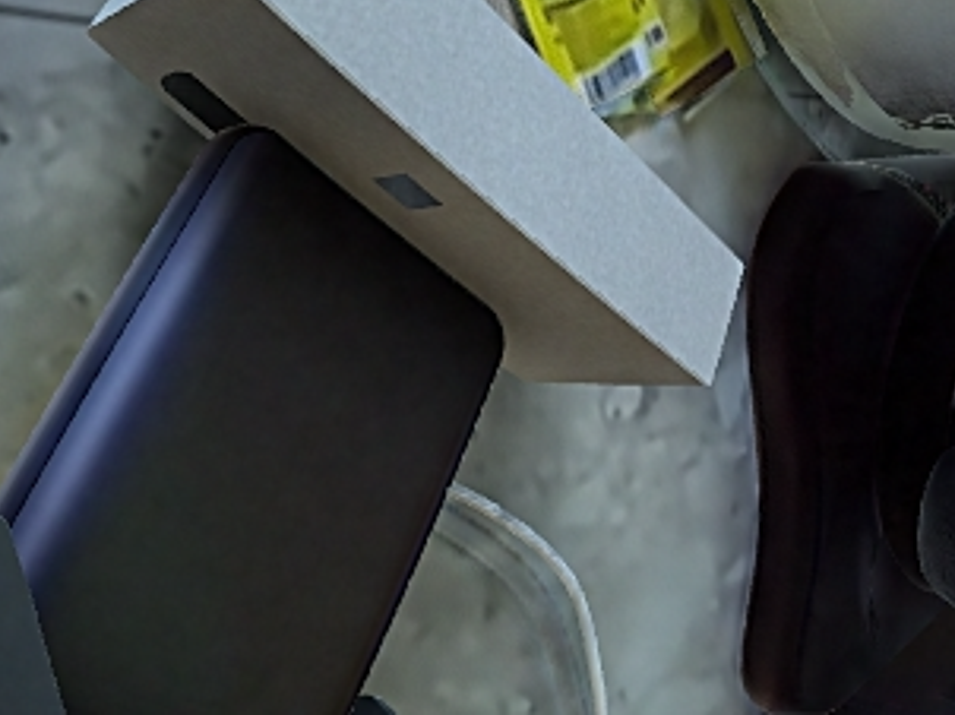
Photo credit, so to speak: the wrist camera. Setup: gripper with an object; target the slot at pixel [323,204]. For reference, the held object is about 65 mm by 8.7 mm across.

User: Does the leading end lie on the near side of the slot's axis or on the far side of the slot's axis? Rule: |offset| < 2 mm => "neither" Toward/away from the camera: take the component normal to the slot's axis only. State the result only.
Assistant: near side
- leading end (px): (381, 227)
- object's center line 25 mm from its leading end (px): (316, 360)
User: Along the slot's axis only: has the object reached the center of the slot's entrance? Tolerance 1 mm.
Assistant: yes
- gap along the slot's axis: 0.1 mm
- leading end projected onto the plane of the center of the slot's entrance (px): (382, 226)
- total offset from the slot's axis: 10.7 mm
